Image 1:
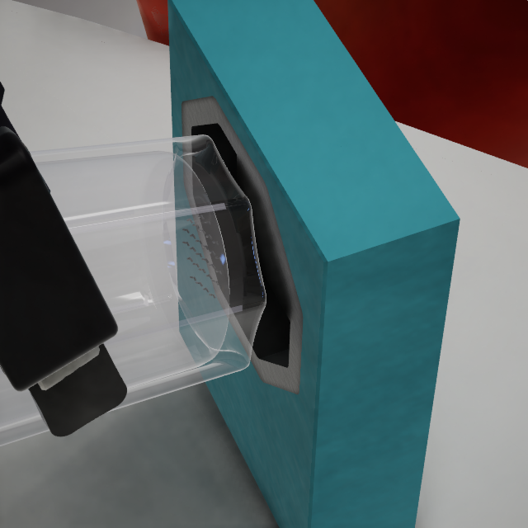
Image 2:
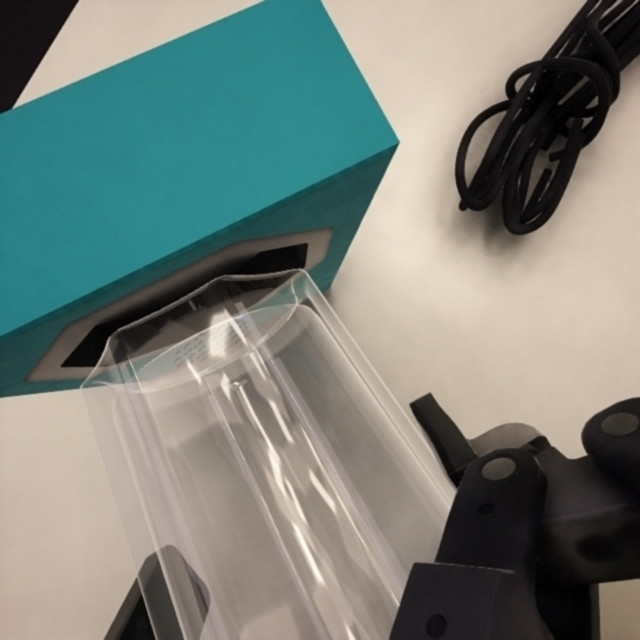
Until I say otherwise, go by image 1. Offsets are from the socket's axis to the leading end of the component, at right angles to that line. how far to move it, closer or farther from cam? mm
closer, 2 mm

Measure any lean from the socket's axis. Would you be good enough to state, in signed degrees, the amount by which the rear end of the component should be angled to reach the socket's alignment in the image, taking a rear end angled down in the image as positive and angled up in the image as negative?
+6°

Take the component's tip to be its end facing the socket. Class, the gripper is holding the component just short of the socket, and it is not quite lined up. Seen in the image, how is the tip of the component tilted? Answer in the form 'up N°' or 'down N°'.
down 6°

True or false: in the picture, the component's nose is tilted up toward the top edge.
False

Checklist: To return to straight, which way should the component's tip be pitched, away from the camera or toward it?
The tip should be pitched 9° toward the camera.

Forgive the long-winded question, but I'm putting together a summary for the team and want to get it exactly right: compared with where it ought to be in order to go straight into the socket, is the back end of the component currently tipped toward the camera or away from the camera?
Toward

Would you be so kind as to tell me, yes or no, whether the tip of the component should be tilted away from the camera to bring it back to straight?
No
